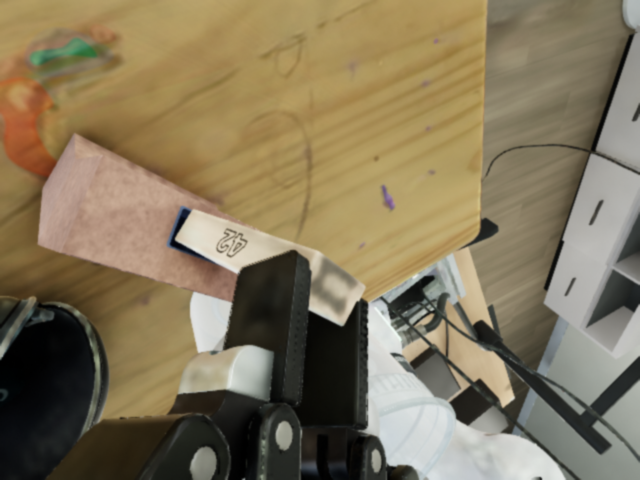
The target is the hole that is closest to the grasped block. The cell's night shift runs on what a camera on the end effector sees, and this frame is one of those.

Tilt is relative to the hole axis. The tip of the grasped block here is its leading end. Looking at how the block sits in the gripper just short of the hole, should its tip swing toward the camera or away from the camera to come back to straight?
Its tip should swing 3° toward the camera.
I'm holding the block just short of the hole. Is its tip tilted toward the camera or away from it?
Away from the camera.
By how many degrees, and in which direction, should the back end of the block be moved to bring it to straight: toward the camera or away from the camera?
3°, away from the camera
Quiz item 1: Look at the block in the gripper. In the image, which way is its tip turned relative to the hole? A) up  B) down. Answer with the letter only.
A
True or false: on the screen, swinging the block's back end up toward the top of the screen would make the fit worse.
False
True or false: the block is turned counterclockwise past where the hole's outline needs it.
False
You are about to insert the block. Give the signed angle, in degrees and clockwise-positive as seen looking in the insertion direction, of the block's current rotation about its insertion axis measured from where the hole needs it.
+8°
